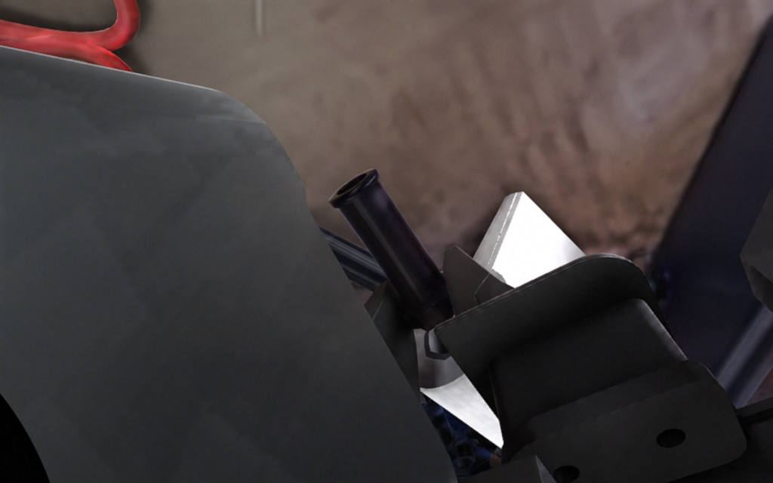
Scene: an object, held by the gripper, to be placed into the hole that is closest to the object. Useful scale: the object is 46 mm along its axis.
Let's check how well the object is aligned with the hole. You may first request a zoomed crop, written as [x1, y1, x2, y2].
[200, 70, 530, 400]
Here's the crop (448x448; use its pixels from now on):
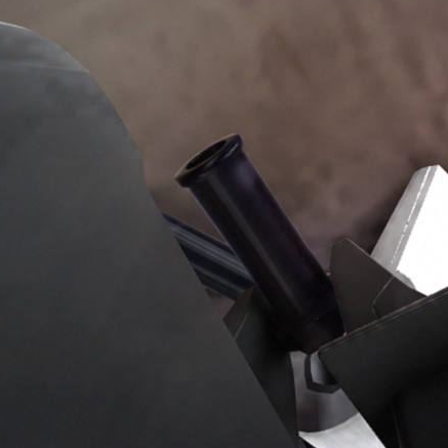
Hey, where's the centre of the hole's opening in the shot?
(342, 346)
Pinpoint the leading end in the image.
(324, 325)
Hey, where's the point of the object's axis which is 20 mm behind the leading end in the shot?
(275, 255)
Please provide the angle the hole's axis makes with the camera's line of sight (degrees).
58
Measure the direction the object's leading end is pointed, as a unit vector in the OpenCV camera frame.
[0.54, 0.78, 0.31]
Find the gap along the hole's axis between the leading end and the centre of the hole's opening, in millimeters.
9.8
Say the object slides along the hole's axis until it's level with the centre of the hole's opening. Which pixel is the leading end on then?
(354, 350)
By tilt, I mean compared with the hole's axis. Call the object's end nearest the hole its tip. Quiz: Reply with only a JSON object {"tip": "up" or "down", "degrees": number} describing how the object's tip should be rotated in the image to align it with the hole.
{"tip": "up", "degrees": 14}
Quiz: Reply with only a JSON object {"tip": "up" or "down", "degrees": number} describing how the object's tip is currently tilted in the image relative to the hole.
{"tip": "down", "degrees": 14}
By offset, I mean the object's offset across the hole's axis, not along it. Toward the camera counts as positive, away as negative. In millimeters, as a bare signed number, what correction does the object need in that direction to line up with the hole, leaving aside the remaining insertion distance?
-4.9
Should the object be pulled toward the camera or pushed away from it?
pushed
